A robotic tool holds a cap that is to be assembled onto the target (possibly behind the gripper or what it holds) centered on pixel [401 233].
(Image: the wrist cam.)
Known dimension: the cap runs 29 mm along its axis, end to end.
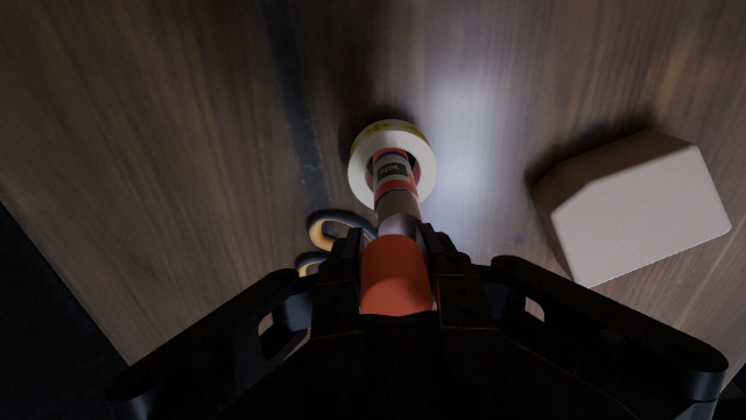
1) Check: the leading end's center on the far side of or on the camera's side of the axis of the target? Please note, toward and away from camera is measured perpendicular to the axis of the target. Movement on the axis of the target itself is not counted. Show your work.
Leading end at (392, 260), target at (401, 233)
Gap along the axis ≈ 24.6 mm
Pushed straight on, it lands at (389, 228)
Its miss has a component of 5.6 px towards the camera
Scale that way ≈ 1.62 px/mm
Offset = 5.6 / 1.62 = 3.5 mm
So: camera's side

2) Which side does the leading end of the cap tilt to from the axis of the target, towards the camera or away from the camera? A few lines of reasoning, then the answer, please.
Leading end at (392, 260)
20 mm back along its center line: (395, 290)
If it were straight, that would be at (395, 293)
The difference has a component of 2.8 px towards the camera
At about 1.89 px/mm, that's 2.8 / 1.89 = 1.5 mm
Its tail end leans asin(1.5 / 20) = 4° that way, so its leading end points away from the camera
So: away

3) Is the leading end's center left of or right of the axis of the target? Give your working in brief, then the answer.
Leading end at (392, 260), target at (401, 233)
Gap along the axis ≈ 24.6 mm
Pushed straight on, it lands at (389, 228)
Its miss has a component of 11.3 px left
Scale that way ≈ 1.96 px/mm
Offset = 11.3 / 1.96 = 5.8 mm
So: left

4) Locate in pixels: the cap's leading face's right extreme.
(422, 256)

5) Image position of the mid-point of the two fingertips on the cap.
(390, 248)

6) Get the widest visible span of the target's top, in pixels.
47 px

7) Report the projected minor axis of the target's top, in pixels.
38 px

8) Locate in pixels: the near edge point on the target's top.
(399, 213)

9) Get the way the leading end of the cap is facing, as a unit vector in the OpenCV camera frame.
[0.00, -0.44, 0.90]

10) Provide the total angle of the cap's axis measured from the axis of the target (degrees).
4°
